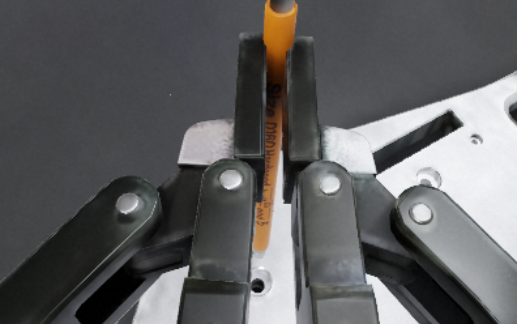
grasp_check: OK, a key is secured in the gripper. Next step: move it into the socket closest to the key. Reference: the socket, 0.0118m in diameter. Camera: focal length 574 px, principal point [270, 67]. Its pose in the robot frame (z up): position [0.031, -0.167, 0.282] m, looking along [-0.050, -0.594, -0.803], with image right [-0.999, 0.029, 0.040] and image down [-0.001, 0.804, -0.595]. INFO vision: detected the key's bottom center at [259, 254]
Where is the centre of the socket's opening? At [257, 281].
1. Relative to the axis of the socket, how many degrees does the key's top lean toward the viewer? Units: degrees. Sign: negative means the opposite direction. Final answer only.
-5

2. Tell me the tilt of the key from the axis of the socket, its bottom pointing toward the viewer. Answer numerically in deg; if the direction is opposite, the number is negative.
5

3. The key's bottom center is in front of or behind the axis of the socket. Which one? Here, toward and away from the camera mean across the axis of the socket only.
Behind

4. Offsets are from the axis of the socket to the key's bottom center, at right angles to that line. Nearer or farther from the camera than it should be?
farther

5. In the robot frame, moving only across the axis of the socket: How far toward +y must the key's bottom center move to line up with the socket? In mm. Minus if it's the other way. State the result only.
5.0

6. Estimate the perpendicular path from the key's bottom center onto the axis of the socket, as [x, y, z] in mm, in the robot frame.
[0.1, 5.0, 0.0]

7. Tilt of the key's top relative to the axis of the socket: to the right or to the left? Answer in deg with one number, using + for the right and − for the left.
0

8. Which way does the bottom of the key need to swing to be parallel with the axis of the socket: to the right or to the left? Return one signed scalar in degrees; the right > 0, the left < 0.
0

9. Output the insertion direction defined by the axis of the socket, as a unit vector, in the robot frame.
[0.00, 0.00, -1.00]

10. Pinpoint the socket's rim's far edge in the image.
[258, 267]

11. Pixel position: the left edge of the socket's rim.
[244, 280]

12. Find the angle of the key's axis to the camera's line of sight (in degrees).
24°

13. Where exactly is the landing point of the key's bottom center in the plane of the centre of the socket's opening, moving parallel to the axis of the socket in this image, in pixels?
[257, 270]

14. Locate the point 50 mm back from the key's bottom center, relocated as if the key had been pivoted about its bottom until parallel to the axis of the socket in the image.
[262, 206]
